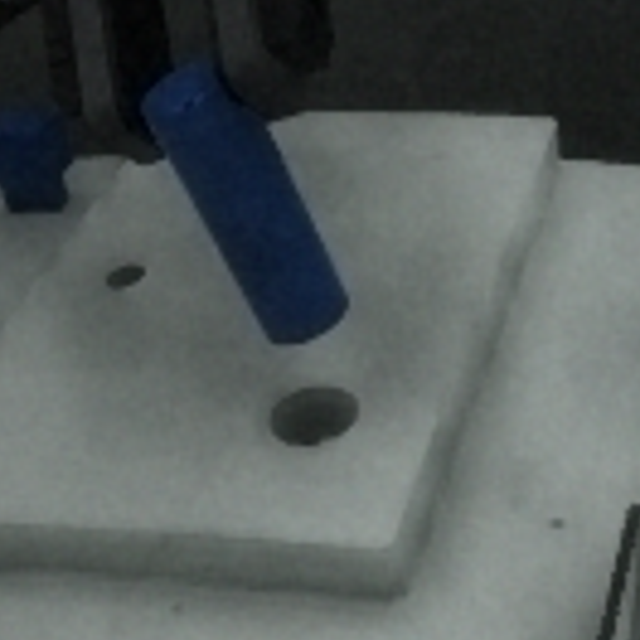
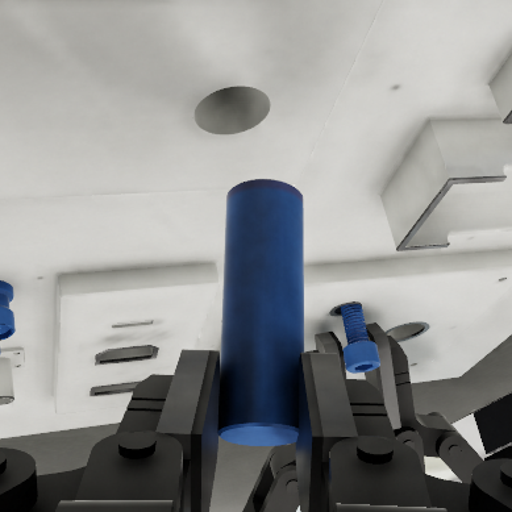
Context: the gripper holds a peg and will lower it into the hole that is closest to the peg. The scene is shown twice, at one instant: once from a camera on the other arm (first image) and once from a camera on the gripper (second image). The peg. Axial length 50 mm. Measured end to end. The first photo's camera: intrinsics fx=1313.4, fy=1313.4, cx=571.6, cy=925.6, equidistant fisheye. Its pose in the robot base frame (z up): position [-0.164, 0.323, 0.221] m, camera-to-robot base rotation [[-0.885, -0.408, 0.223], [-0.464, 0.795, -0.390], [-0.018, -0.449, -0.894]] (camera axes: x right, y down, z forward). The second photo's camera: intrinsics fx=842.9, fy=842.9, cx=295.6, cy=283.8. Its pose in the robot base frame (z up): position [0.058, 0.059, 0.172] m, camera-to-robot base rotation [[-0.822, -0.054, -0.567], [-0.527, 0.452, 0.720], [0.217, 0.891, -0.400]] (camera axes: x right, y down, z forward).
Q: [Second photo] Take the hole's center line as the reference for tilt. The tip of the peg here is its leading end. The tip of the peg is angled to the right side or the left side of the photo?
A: It is angled to the right side.
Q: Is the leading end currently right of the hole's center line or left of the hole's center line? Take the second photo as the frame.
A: right
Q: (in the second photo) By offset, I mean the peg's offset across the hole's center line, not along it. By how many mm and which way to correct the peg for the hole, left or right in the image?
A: 3 mm left
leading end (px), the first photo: (307, 317)
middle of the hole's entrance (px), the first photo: (313, 414)
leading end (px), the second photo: (265, 197)
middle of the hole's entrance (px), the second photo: (232, 111)
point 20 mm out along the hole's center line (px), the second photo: (250, 189)
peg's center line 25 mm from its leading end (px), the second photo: (262, 309)
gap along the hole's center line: 23 mm
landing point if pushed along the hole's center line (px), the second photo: (244, 109)
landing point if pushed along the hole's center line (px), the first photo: (327, 412)
